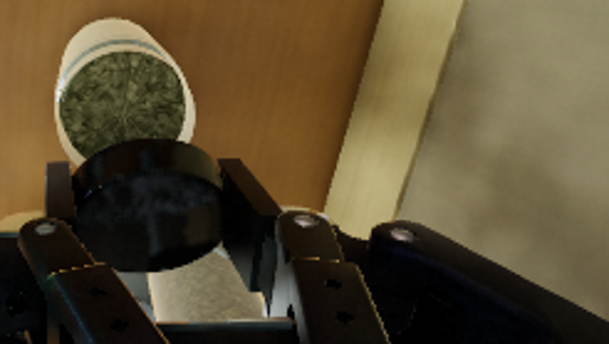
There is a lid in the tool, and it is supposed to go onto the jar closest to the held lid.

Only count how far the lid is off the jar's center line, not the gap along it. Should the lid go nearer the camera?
Yes
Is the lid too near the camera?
No
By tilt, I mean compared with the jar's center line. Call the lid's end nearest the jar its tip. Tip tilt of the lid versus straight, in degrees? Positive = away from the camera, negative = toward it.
-27°
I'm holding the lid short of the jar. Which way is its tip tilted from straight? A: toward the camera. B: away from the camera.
A
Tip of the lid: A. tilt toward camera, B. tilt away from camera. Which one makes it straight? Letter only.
B
